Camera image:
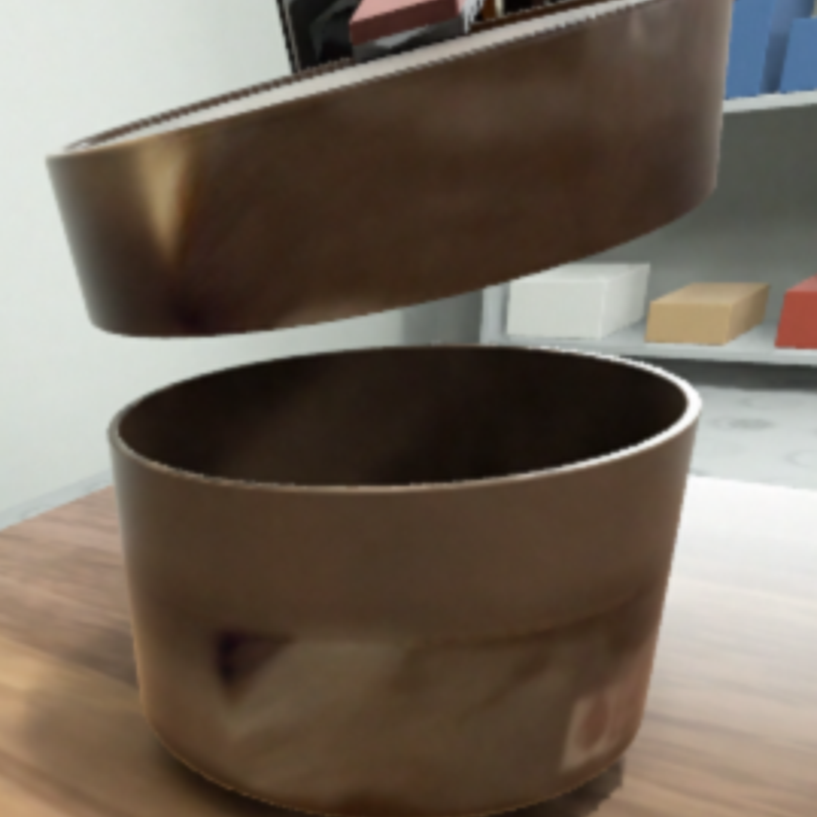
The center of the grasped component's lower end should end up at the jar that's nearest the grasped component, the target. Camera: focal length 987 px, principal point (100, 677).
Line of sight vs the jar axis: 76 degrees
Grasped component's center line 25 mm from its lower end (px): (354, 71)
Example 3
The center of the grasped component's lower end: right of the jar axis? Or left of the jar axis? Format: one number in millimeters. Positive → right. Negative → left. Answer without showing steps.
-2
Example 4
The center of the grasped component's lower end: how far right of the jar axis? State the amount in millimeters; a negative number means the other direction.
-2
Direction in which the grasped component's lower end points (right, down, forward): [0.24, 0.83, 0.49]
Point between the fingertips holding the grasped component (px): (418, 127)
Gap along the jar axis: 25 mm
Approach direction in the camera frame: [0.11, 0.88, 0.47]
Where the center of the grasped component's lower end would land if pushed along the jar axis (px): (369, 397)
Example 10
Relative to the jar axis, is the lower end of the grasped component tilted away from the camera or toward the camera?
Away
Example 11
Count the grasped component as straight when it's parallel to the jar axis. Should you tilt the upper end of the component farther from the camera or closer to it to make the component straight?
farther
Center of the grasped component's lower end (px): (372, 242)
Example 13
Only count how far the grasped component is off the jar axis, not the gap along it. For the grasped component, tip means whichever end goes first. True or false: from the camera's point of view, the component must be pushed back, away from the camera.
False
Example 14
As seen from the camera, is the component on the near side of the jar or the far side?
far
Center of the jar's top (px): (381, 401)
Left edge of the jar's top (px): (112, 414)
